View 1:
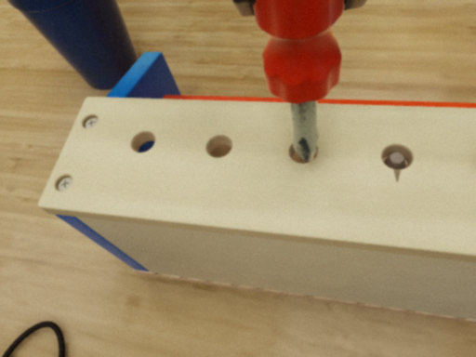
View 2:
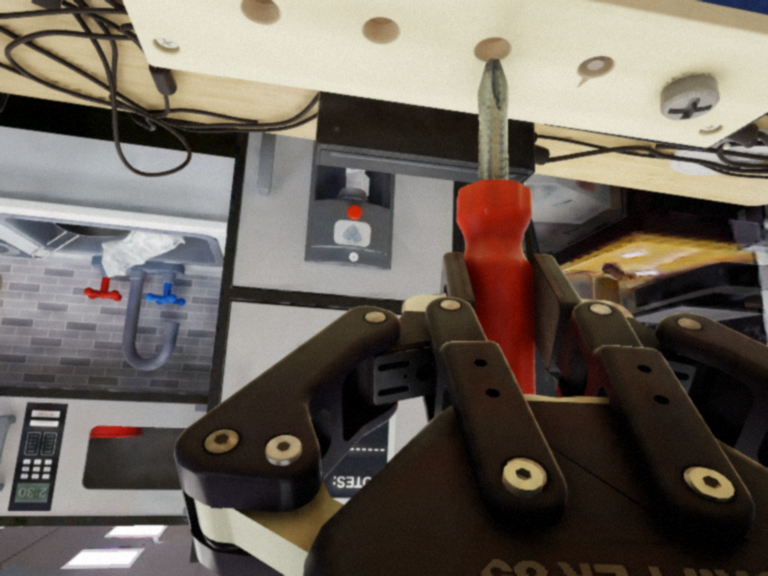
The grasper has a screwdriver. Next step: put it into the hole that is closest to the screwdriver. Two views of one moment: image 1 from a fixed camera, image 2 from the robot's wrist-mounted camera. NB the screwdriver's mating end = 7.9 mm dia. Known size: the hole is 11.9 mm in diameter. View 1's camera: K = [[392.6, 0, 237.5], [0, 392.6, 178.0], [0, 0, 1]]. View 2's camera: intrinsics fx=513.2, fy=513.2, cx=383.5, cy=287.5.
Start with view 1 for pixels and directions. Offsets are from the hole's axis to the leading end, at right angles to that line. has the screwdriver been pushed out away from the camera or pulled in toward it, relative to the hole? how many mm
pulled in toward the camera, 4 mm
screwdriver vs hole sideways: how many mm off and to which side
1 mm, right
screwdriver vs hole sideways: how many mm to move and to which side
1 mm, left
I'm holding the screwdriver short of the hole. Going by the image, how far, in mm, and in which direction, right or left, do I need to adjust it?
1 mm, left
